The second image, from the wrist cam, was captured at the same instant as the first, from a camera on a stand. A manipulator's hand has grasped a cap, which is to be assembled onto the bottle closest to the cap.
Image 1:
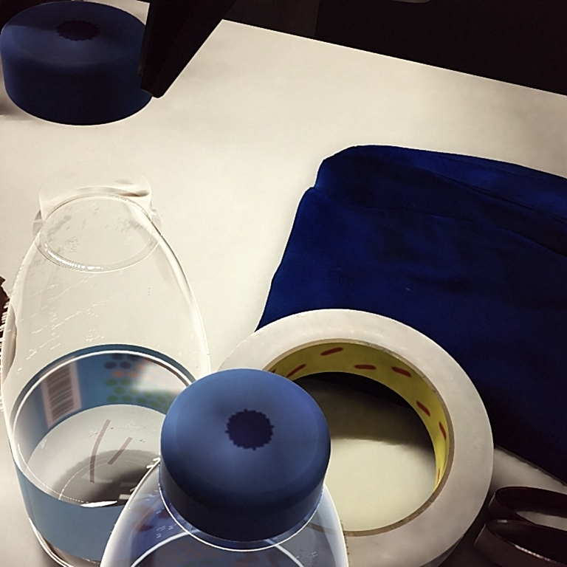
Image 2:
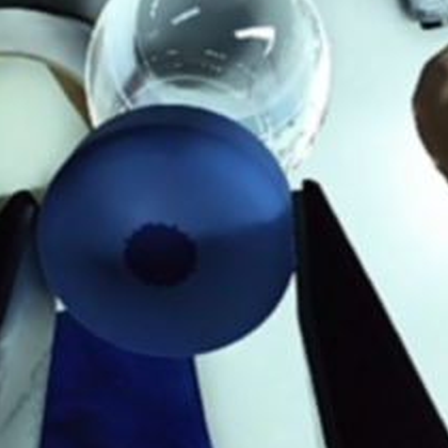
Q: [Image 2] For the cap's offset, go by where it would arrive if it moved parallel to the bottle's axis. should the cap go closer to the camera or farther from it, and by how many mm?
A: farther from the camera, 2 mm
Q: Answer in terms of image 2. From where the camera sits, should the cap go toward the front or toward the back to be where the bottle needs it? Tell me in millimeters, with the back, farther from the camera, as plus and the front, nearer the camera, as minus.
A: +2 mm
